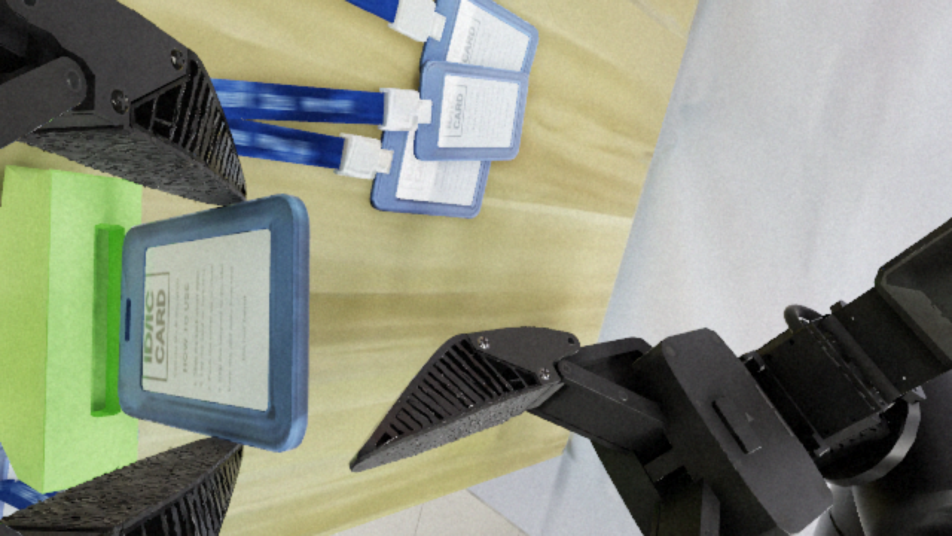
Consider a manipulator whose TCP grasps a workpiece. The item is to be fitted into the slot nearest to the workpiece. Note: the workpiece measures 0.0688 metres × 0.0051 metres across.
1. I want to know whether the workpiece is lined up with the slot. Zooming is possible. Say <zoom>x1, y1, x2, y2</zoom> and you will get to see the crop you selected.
<zoom>20, 196, 360, 536</zoom>
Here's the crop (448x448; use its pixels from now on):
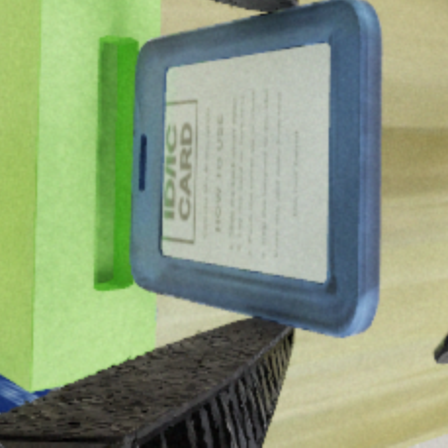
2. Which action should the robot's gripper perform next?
It's lined up and straight, so slide it straight in.
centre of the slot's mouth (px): (116, 162)
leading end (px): (140, 162)
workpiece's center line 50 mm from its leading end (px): (225, 163)
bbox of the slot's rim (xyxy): [93, 34, 138, 292]
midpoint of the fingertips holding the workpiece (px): (293, 161)
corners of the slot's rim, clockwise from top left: (99, 34), (138, 38), (133, 287), (93, 292)
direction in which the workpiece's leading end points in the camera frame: [-0.77, 0.05, 0.63]
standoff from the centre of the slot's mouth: 16.5 mm
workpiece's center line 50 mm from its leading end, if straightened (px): (219, 163)
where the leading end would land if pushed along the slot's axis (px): (119, 162)
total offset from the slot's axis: 0.7 mm
